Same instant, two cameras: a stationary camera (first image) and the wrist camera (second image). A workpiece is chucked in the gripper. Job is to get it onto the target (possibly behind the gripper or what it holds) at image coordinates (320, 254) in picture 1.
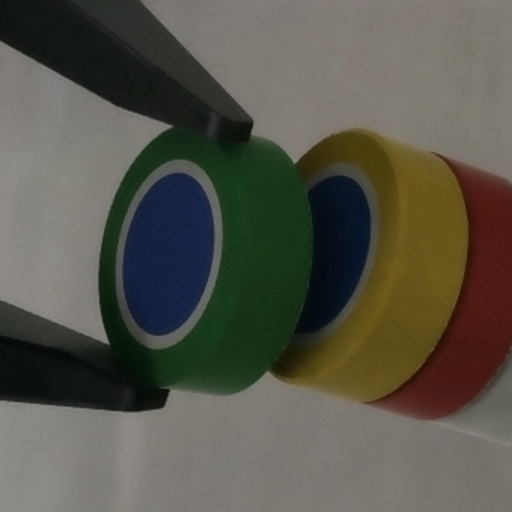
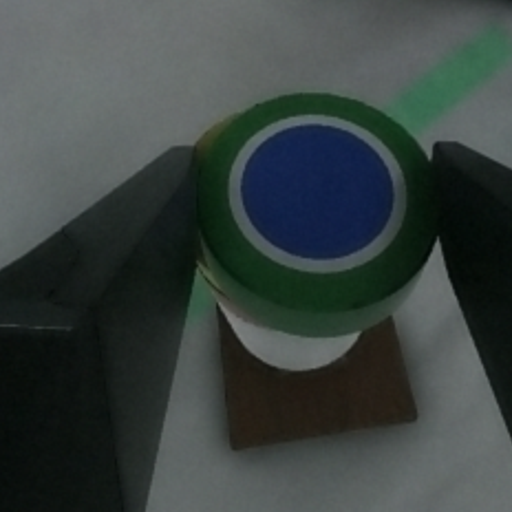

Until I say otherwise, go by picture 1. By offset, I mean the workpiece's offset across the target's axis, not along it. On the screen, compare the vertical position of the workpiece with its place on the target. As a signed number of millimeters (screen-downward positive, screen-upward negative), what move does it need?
-6 mm

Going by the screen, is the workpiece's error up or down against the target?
The error is down on the screen.

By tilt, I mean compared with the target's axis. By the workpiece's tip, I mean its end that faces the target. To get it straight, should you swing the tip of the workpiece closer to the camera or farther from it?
closer

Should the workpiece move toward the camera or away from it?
toward

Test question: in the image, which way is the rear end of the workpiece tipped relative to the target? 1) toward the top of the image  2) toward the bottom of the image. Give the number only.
2

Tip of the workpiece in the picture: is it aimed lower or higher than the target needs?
higher
